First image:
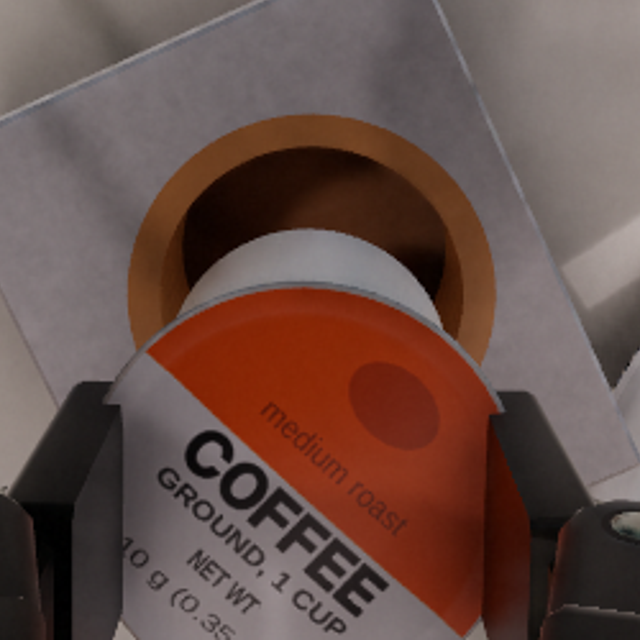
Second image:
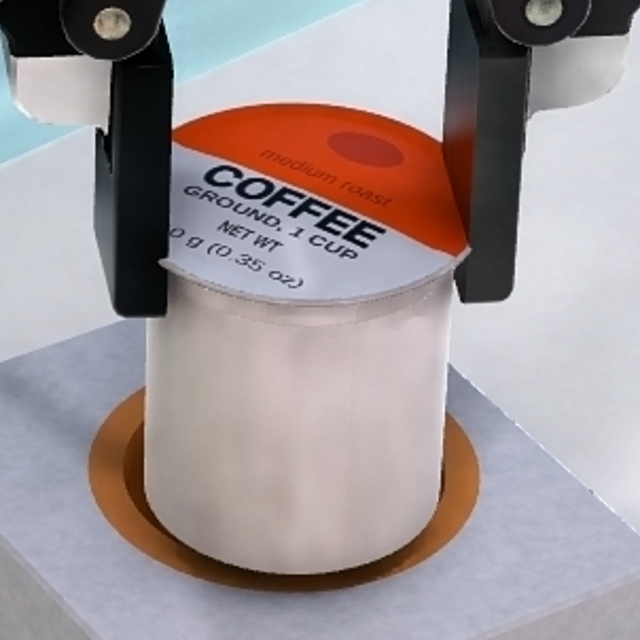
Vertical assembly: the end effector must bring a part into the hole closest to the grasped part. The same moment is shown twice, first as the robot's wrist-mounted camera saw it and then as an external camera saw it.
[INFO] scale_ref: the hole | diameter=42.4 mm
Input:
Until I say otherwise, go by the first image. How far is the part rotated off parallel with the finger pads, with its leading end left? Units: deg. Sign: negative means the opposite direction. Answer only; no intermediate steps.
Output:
0
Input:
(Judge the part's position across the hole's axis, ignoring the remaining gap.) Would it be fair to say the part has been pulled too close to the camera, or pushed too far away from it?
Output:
pushed
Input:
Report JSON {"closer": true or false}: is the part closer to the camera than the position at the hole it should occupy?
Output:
{"closer": false}
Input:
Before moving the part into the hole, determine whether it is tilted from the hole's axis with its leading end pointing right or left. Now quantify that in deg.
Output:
0°
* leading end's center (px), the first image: (308, 364)
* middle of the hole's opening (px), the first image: (311, 296)
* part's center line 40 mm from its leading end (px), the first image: (303, 480)
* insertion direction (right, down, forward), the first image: [-0.01, -0.11, 0.99]
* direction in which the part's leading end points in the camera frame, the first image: [-0.01, -0.09, 1.00]
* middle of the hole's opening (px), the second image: (284, 469)
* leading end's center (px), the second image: (291, 490)
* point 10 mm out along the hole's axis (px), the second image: (287, 408)
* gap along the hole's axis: 0.32 cm
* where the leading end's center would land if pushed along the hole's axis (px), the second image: (290, 510)
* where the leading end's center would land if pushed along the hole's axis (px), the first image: (308, 356)
